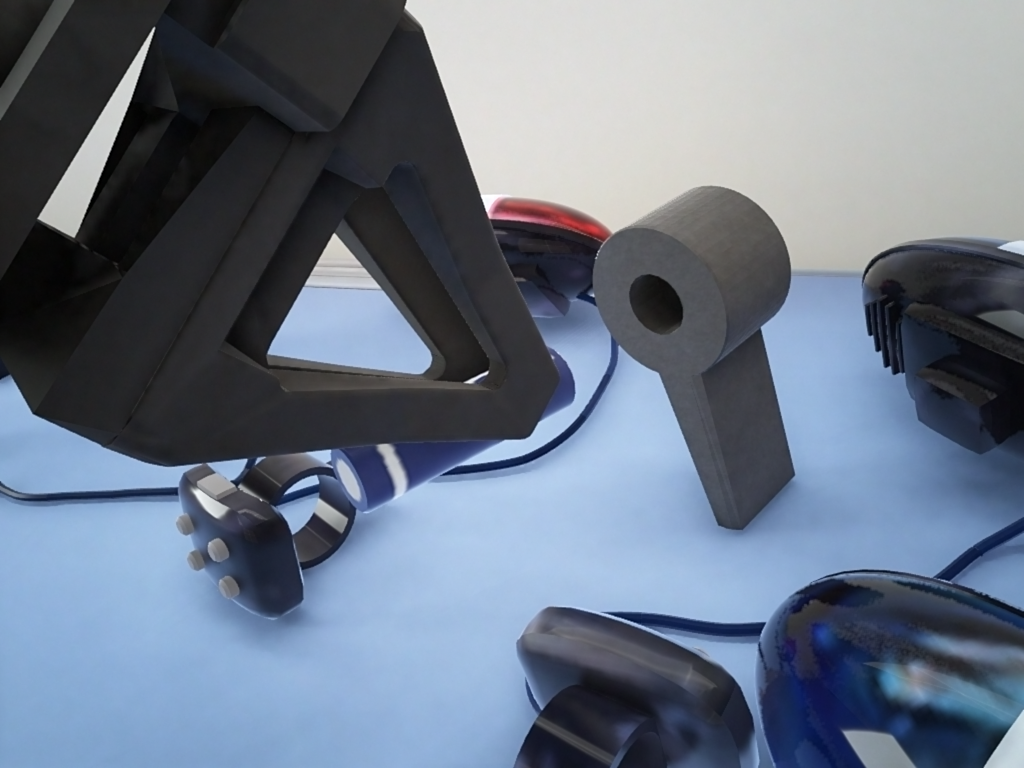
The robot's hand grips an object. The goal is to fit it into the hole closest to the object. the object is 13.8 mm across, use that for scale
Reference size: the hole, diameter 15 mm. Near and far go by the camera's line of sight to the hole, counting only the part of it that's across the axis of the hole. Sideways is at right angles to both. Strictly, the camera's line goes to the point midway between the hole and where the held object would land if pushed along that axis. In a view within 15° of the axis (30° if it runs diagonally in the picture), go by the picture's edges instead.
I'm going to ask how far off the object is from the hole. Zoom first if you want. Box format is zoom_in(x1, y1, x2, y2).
zoom_in(320, 130, 800, 610)
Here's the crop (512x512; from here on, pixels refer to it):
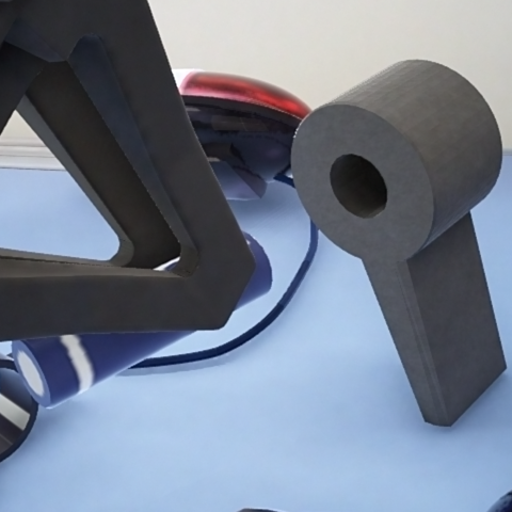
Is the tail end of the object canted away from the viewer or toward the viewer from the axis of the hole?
Away
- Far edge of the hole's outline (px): (337, 200)
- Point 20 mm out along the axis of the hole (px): (298, 227)
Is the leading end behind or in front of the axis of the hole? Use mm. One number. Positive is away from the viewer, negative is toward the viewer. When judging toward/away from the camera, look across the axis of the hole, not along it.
2
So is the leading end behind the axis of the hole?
Yes
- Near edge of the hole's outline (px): (379, 171)
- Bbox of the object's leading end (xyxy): [232, 227, 278, 292]
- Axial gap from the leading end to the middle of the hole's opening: 32 mm
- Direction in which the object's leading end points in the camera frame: [0.78, -0.39, 0.48]
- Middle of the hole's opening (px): (358, 186)
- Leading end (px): (254, 260)
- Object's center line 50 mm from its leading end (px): (30, 372)
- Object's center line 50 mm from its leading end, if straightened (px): (54, 398)
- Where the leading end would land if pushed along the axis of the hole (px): (353, 192)
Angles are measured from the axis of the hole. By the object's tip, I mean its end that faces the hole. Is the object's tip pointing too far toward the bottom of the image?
Yes
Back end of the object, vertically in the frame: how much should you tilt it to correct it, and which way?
7°, down
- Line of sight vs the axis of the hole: 45°
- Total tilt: 8°
